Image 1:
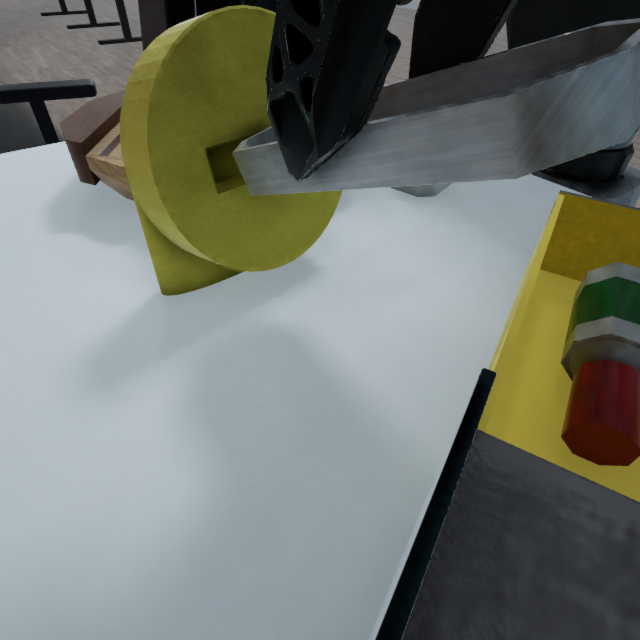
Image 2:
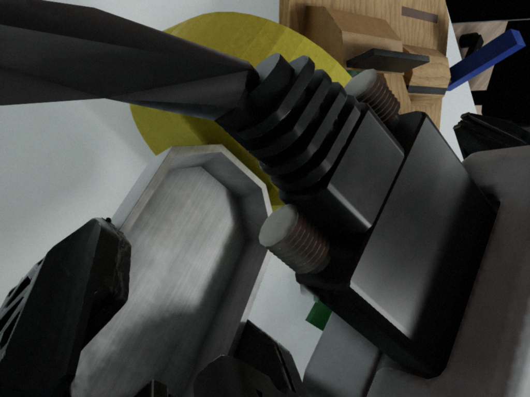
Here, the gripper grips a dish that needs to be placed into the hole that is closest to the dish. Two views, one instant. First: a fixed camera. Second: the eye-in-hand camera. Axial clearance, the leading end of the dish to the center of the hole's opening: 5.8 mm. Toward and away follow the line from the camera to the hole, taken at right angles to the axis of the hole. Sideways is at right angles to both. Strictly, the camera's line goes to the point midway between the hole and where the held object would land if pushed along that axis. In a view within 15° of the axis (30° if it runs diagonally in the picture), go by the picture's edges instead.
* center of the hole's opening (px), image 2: (237, 163)
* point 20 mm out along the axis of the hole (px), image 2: (216, 196)
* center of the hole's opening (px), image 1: (267, 153)
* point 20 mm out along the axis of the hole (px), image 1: (294, 154)
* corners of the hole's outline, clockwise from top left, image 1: (204, 148), (311, 116), (317, 157), (217, 194)
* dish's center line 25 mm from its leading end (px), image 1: (306, 143)
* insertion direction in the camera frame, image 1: [-0.69, -0.29, 0.66]
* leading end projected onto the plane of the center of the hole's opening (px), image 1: (264, 149)
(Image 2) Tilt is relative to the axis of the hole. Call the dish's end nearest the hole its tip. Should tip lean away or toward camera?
toward
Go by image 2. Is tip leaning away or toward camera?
away
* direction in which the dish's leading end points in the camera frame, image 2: [0.33, -0.77, 0.54]
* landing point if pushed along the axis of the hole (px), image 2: (238, 160)
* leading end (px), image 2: (232, 170)
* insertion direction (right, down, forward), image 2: [0.43, -0.78, 0.46]
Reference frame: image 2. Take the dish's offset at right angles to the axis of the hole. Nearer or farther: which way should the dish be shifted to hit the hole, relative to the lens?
Farther
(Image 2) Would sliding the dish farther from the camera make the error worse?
No
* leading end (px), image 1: (271, 149)
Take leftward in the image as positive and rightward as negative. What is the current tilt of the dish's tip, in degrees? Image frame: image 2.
4°
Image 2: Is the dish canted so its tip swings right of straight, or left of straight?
Left
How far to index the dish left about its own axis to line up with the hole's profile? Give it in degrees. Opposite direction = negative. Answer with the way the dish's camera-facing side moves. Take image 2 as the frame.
-8
